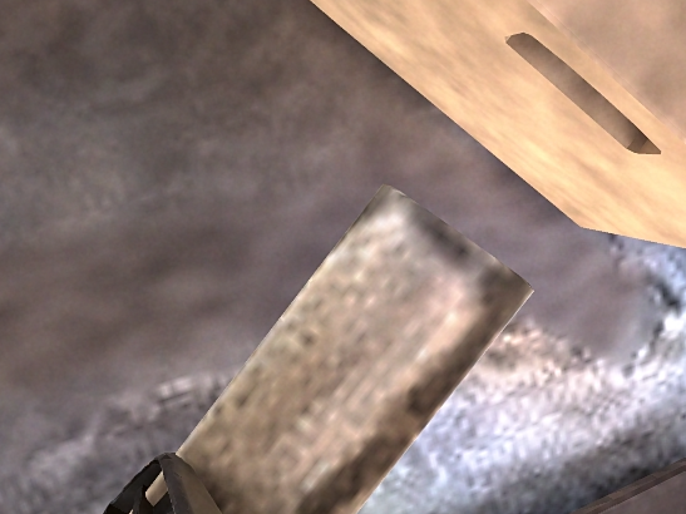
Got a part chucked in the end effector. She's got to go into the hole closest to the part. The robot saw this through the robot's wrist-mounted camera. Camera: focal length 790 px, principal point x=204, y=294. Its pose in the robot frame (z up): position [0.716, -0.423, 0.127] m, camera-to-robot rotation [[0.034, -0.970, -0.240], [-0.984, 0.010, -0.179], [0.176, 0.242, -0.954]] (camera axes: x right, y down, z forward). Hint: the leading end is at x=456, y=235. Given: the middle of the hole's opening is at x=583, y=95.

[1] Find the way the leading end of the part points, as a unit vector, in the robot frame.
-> [0.81, -0.59, -0.02]
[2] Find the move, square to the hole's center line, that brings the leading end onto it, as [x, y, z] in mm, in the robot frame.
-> [-0.4, -0.6, 2.5]
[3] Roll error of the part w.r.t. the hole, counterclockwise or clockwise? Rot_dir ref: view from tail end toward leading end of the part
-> Counterclockwise
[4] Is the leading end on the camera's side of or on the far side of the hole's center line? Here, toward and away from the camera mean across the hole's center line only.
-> Far side
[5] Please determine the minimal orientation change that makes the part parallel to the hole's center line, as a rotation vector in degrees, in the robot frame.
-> [-1, -1, 1]
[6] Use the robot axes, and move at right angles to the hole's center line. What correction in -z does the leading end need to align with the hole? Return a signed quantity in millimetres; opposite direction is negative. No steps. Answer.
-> -2.5
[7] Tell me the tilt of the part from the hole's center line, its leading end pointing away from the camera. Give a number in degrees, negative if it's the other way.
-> 1.3
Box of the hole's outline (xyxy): [504, 33, 660, 154]
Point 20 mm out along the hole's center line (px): x=478, y=232
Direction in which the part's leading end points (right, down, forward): [0.60, -0.79, -0.07]
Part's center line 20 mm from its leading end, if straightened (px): x=358, y=364
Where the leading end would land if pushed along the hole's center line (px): x=567, y=92
